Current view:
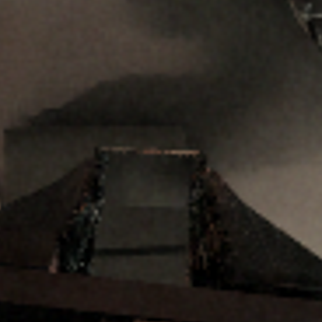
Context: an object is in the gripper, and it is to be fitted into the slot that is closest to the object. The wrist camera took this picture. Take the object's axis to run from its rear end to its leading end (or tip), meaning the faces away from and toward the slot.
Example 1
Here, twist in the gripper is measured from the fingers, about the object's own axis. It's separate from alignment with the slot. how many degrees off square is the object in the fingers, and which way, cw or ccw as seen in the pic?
7.1° ccw
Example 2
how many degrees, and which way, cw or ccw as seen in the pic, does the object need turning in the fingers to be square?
7.1° cw
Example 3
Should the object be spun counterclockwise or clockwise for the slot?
Counterclockwise
